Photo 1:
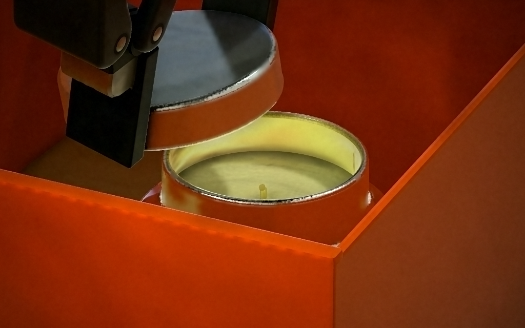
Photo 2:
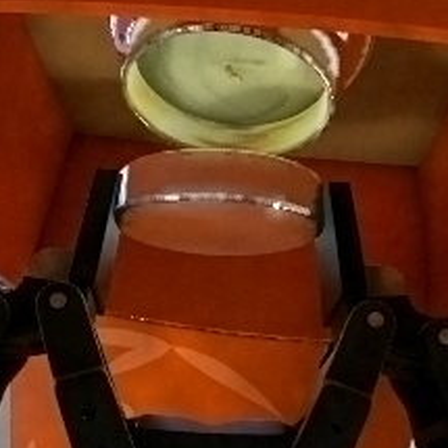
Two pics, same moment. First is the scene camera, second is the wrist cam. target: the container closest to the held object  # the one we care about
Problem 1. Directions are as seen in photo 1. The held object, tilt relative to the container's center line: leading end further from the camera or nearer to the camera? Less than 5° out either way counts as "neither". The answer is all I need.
neither

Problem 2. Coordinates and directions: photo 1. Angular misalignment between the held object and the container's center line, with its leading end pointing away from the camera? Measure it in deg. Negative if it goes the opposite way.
2

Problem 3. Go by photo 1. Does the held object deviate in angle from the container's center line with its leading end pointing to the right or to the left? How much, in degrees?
8° right

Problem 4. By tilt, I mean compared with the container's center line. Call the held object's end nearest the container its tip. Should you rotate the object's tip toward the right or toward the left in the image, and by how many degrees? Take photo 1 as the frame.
Toward the left, 8°

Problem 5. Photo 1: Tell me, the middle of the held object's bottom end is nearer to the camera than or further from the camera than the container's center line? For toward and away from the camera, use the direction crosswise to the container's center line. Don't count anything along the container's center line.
Further

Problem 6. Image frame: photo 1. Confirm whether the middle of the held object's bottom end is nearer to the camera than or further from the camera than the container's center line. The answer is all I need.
Further

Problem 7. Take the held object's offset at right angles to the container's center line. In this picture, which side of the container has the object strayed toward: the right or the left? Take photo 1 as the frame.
It has strayed toward the left.

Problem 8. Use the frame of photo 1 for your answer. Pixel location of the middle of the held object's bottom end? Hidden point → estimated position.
[174, 98]

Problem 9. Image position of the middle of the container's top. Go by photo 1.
[265, 153]

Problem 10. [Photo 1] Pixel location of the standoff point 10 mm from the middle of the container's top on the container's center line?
[265, 121]

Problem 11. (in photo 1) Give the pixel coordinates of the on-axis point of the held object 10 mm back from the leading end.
[168, 66]

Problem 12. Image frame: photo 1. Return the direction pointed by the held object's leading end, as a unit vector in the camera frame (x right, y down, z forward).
[0.14, 0.87, 0.48]

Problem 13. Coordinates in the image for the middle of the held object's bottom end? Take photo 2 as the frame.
[219, 191]

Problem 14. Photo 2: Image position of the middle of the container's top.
[225, 105]

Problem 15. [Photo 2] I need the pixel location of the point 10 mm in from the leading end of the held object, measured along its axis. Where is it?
[218, 222]

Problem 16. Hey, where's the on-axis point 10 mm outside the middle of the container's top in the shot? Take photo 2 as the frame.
[220, 136]

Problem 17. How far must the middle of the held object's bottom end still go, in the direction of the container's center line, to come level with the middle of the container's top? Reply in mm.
11 mm

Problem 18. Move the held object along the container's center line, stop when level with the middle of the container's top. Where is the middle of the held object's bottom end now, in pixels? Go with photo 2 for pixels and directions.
[224, 160]

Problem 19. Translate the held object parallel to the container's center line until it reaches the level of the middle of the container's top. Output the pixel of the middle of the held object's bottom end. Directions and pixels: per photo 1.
[174, 132]

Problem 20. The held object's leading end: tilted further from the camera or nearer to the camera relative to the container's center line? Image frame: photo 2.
Nearer
